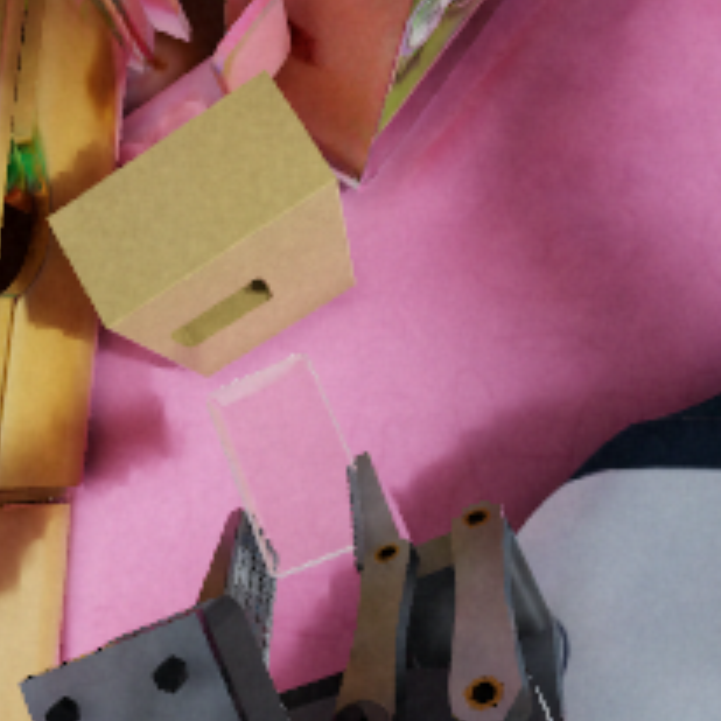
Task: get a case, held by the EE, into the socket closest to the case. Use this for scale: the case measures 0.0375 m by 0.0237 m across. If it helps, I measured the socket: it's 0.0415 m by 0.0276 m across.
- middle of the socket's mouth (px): x=223, y=315
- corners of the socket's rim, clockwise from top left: x=166, y=336, x=261, y=275, x=275, y=295, x=189, y=350
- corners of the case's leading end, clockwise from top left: x=200, y=392, x=304, y=346, x=313, y=366, x=218, y=407
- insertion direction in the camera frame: [-0.50, -0.85, 0.17]
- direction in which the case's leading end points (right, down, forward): [-0.36, -0.89, 0.27]
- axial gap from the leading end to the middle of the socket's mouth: 33.9 mm
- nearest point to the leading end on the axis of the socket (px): x=267, y=389
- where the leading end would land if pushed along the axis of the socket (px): x=210, y=296
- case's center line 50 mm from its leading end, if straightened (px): x=335, y=508
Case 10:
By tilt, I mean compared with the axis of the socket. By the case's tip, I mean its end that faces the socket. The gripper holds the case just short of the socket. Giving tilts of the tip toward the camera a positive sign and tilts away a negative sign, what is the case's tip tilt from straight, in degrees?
-6°
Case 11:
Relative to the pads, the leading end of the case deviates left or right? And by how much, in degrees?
0 degrees
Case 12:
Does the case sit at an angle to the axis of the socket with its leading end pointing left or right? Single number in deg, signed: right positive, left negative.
8
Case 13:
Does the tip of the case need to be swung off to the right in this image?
No.
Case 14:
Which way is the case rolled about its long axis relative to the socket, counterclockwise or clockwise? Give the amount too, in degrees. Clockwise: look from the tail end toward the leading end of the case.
clockwise, 3 degrees
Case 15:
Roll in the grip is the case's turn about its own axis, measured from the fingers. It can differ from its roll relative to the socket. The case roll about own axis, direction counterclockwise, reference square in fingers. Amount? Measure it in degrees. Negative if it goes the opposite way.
-8
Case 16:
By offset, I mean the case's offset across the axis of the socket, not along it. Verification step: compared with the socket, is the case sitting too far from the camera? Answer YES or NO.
NO
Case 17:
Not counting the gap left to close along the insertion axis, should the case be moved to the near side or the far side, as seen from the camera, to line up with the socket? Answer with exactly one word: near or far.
far
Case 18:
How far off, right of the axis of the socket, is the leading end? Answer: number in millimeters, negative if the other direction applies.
-0.5
